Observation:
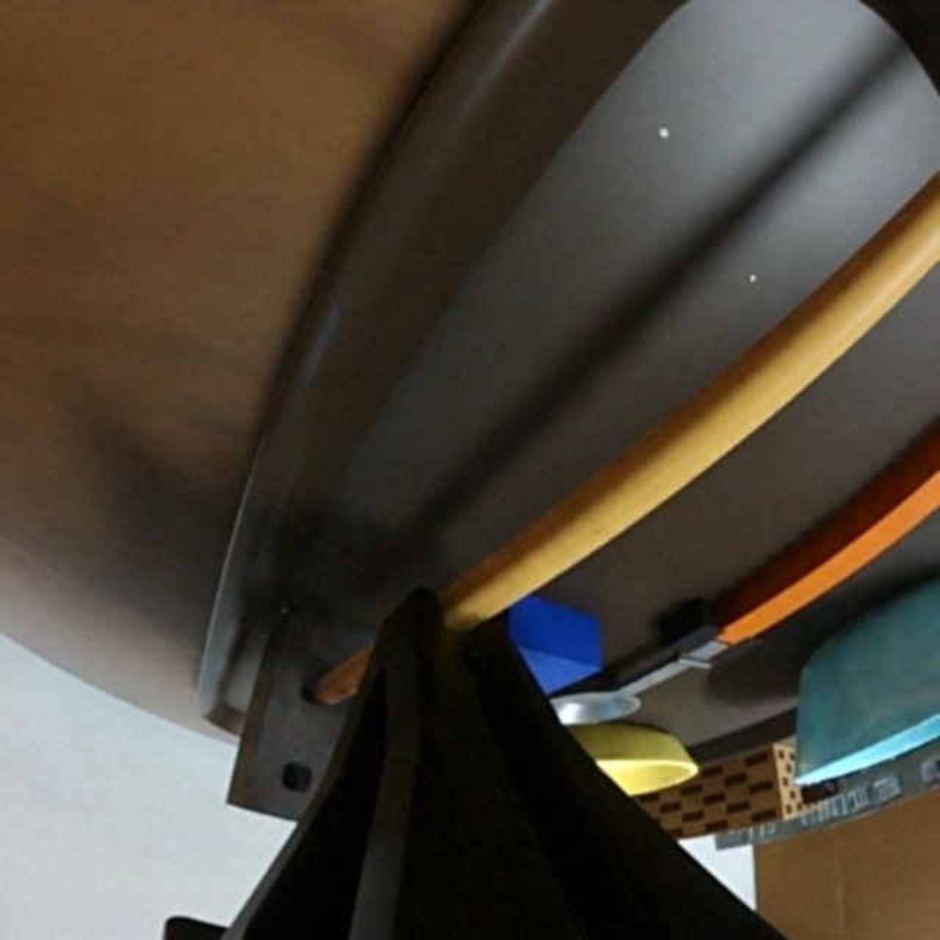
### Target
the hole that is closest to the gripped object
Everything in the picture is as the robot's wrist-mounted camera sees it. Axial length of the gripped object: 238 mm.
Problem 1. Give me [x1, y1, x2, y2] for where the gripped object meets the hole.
[250, 610, 400, 760]
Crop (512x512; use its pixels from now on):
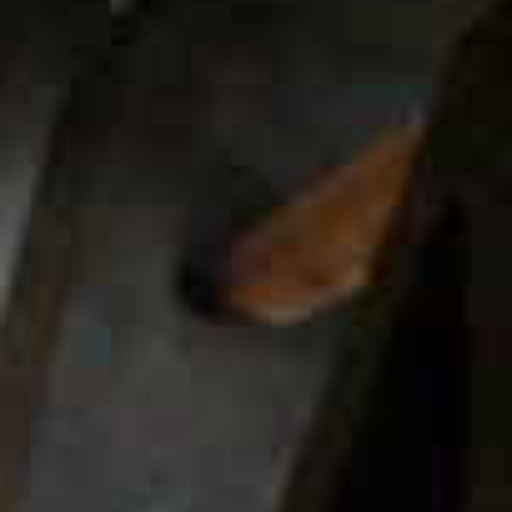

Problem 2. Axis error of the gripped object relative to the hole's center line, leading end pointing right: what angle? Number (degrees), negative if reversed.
0

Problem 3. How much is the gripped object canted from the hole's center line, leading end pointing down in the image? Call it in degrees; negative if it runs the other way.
+1

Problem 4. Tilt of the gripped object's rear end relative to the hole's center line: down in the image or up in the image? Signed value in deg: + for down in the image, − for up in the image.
-1

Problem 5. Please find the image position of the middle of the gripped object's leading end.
(263, 281)

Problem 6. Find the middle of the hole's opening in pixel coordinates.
(221, 277)

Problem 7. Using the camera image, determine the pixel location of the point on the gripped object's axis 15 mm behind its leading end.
(328, 242)

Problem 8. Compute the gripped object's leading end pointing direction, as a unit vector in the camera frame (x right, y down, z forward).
[-0.56, 0.57, 0.60]

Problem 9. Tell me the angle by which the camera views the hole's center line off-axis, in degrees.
21 degrees

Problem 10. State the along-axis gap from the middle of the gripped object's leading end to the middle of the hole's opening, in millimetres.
1 mm

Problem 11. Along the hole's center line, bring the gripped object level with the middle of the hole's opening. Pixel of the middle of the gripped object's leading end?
(260, 283)

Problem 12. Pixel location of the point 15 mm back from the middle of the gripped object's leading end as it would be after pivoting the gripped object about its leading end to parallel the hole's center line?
(326, 244)
